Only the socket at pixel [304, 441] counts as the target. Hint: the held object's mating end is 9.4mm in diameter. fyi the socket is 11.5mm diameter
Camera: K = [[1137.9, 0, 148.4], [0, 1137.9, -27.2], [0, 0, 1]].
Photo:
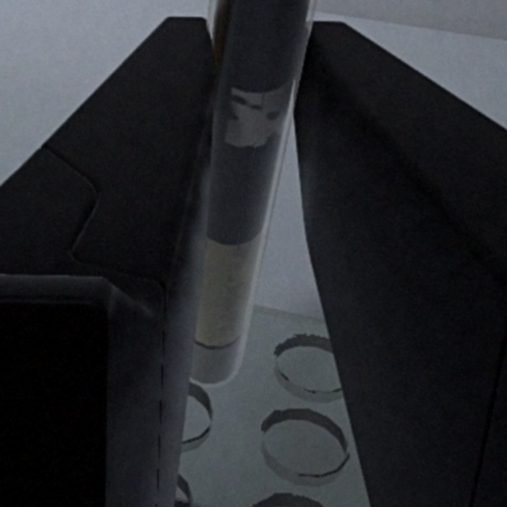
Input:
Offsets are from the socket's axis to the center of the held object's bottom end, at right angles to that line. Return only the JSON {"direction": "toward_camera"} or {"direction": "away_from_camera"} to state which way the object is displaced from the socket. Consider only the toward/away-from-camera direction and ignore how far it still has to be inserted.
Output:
{"direction": "away_from_camera"}

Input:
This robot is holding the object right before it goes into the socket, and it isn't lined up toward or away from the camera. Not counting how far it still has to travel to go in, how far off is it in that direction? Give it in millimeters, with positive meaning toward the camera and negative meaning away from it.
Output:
-7.0 mm

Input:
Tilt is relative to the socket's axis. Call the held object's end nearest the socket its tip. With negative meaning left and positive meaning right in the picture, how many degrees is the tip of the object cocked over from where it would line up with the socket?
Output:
-2°

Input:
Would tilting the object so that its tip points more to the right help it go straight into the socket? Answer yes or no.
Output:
yes

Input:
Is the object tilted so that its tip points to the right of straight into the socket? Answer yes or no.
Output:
no

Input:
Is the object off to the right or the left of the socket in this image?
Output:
The left

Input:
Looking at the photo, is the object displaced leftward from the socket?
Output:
Yes

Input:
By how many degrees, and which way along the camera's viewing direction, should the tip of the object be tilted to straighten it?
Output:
25° toward the camera

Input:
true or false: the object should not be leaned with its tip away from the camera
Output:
true
